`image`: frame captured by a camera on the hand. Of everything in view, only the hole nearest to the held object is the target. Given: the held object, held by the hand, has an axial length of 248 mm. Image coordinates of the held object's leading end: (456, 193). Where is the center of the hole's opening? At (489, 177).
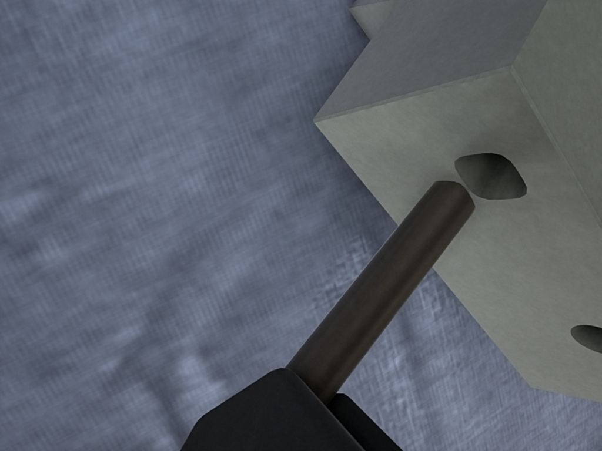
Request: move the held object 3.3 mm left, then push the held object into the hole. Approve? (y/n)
No. That move goes the wrong way. Tilt the held object's rear end 8.6 degrees right and 3.4 degrees closer to the camera, pivoting on its leading end. Shift the held object 3.3 mm right. Then slide it straight in.
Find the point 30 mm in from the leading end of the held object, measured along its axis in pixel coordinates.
(332, 350)
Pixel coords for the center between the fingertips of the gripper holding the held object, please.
(275, 409)
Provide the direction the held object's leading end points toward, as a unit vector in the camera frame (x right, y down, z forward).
[0.63, -0.71, 0.32]
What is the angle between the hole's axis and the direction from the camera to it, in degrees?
52.4 degrees
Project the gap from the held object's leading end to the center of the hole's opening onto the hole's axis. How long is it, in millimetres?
5.4 mm
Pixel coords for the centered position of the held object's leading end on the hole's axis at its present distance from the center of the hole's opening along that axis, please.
(476, 204)
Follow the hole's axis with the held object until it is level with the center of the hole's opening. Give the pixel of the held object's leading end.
(470, 166)
